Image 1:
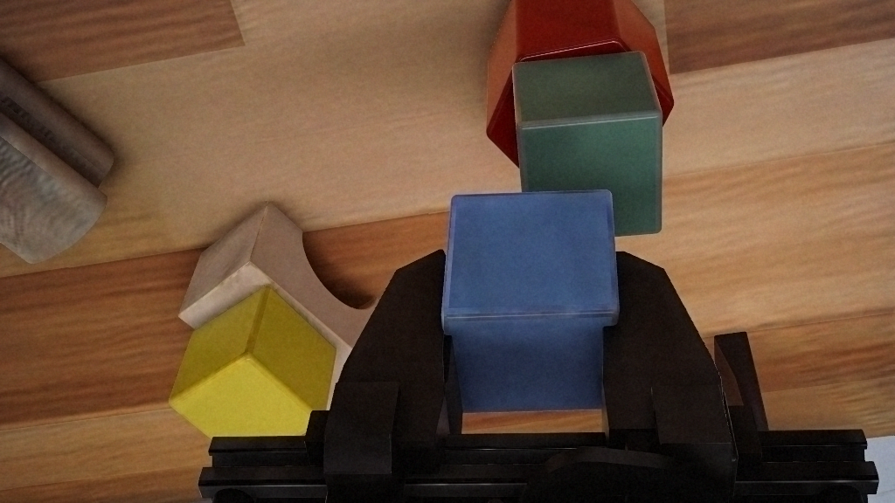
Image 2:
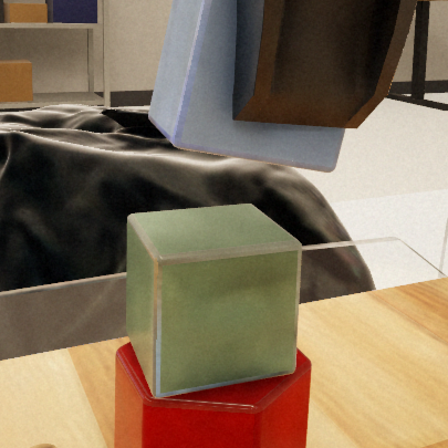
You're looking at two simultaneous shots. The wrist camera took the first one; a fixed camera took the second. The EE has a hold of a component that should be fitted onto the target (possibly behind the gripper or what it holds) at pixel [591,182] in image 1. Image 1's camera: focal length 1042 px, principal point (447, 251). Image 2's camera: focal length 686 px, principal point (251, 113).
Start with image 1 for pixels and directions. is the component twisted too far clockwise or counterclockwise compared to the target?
clockwise

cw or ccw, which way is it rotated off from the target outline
cw

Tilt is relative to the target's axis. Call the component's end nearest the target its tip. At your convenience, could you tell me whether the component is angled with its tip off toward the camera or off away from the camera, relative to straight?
Toward

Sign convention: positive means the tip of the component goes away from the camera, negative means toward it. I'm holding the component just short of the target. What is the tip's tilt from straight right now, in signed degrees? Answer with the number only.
-12

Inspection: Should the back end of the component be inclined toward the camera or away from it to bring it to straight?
The back end should be inclined 12° toward the camera.

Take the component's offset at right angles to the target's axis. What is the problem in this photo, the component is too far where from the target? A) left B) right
A

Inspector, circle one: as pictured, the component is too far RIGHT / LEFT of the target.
Left

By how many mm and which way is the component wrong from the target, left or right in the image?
13.5 mm left
